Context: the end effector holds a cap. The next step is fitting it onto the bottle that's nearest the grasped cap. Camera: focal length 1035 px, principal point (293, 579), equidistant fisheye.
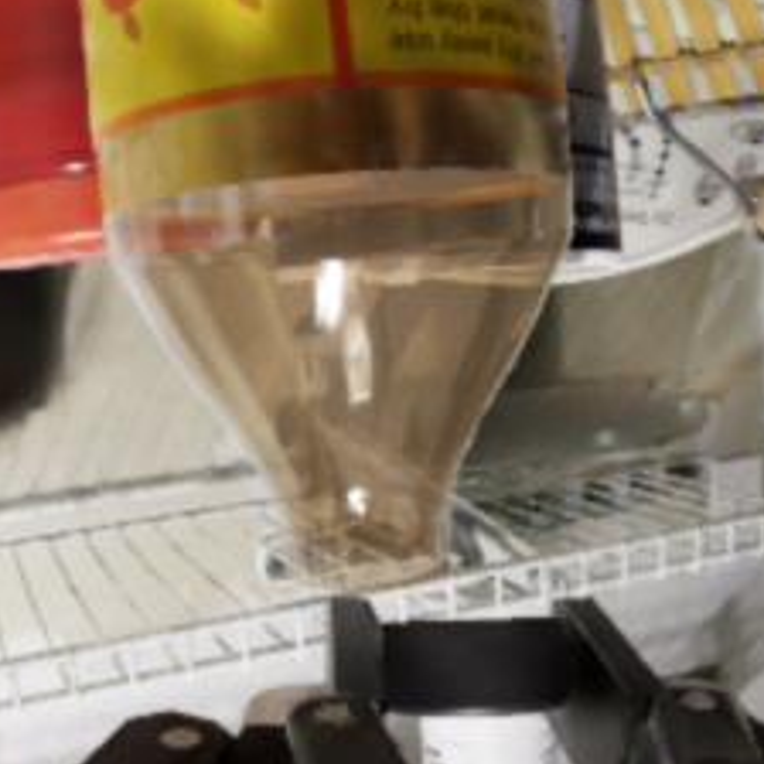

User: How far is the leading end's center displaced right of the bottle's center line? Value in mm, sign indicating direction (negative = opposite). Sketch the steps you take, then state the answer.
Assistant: Leading end at (471, 621), bottle at (369, 567)
Gap along the axis ≈ 8.3 mm
Pushed straight on, it lands at (470, 569)
Its miss has a component of 100.9 px right
Scale that way ≈ 6.46 px/mm
Offset = 100.9 / 6.46 = 15.6 mm
So: 15.6
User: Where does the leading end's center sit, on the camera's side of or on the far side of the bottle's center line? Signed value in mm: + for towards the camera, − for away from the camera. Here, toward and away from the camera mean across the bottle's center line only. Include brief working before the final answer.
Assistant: Leading end at (471, 621), bottle at (369, 567)
Gap along the axis ≈ 8.3 mm
Pushed straight on, it lands at (470, 569)
Its miss has a component of 7.3 px towards the camera
Scale that way ≈ 1.78 px/mm
Offset = 7.3 / 1.78 = 4.1 mm
So: 4.1
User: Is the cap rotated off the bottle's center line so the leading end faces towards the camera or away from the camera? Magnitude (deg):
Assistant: 21° away
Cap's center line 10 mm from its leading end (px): (472, 685)
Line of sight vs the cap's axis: 88°
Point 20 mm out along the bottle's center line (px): (375, 685)
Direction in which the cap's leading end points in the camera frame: [-0.02, -1.00, 0.07]
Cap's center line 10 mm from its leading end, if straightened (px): (472, 681)
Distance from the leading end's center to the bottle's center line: 16.1 mm
